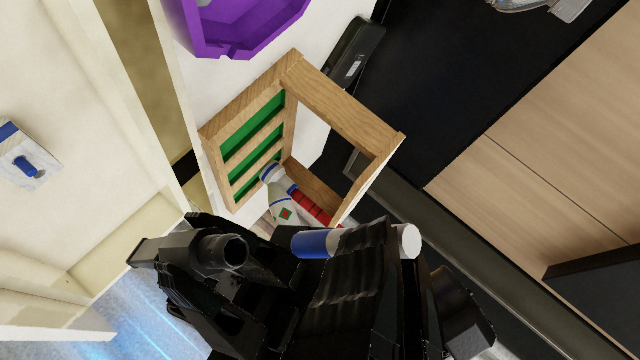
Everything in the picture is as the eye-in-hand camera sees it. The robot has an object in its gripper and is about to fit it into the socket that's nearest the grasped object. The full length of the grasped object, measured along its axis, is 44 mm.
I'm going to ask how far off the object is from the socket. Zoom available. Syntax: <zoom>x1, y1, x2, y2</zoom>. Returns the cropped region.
<zoom>200, 170, 370, 340</zoom>
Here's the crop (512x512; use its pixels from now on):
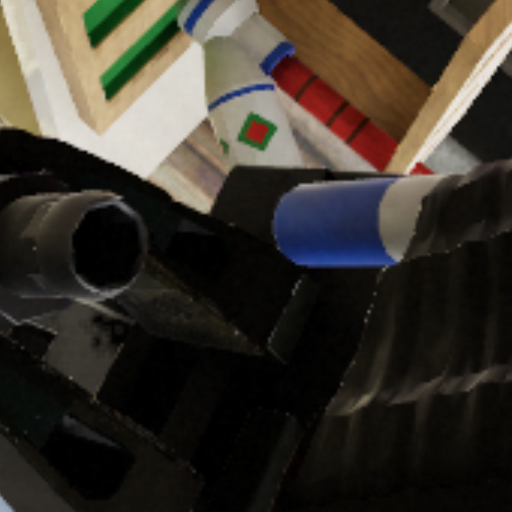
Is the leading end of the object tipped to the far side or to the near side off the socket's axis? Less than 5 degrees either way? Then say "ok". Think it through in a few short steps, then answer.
Leading end at (299, 225)
10 mm back along its center line: (361, 223)
If it were straight, that would be at (363, 222)
The difference has a component of 1.6 px to the near side
At about 6.81 px/mm, that's 1.6 / 6.81 = 0.2 mm
Its back end leans asin(0.2 / 10) = 1° that way, so its leading end points to the far side
=> ok
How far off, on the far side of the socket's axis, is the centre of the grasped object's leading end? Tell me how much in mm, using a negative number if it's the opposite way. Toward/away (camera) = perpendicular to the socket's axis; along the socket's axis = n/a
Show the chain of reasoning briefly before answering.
Leading end at (299, 225), socket at (108, 244)
Gap along the axis ≈ 34.9 mm
Pushed straight in, it lands at (122, 231)
Its miss has a component of 13.4 px to the far side
Scale that way ≈ 6.58 px/mm
Offset = 13.4 / 6.58 = 2.0 mm
=> 2.0
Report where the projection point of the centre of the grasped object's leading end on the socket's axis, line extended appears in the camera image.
(286, 240)
